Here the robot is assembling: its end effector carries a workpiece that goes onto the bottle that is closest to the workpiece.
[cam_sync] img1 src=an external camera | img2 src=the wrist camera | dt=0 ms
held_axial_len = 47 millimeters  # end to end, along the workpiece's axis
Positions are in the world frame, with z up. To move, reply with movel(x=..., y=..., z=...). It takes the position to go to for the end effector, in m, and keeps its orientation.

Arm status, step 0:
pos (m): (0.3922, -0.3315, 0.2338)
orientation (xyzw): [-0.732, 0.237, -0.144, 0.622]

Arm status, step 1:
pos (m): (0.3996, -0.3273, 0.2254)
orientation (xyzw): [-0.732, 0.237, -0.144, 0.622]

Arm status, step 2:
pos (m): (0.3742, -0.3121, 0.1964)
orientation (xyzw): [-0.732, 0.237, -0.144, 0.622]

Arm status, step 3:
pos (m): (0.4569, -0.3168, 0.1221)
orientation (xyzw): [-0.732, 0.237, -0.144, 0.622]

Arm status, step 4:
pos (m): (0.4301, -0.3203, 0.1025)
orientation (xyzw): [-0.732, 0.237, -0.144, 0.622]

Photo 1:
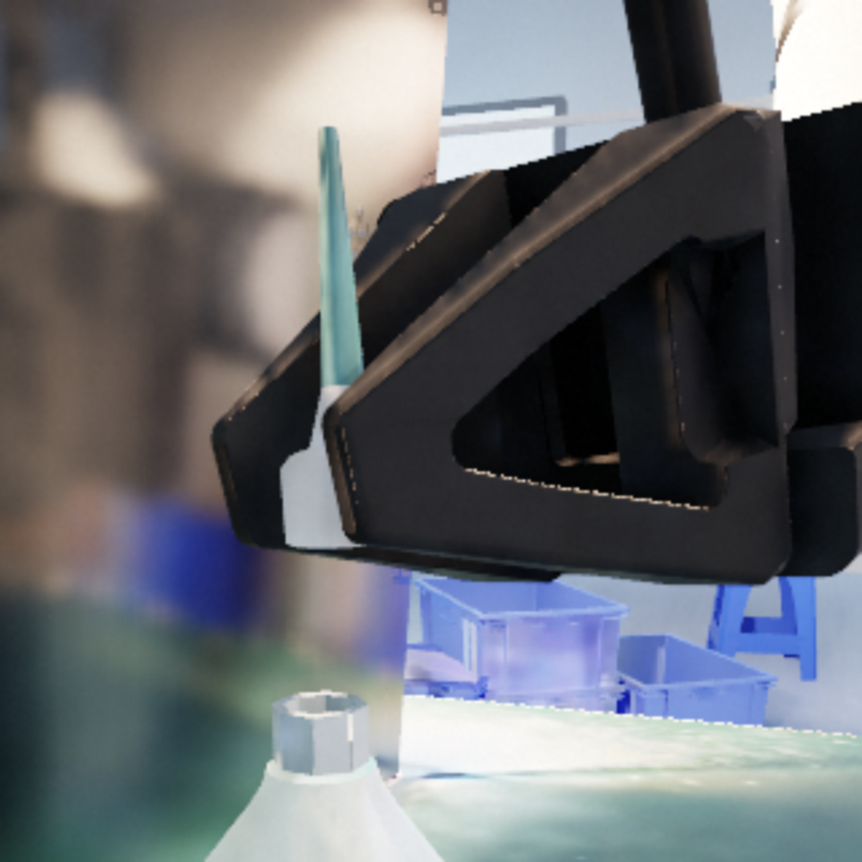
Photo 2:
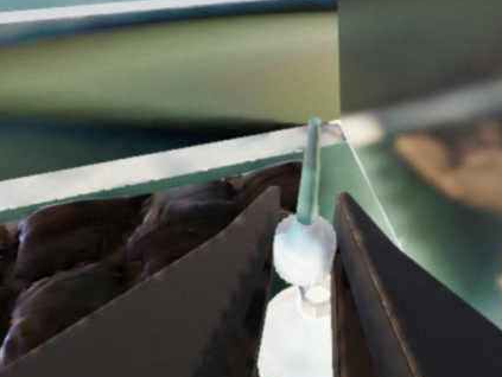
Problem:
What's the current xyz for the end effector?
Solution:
(0.4301, -0.3203, 0.1025)
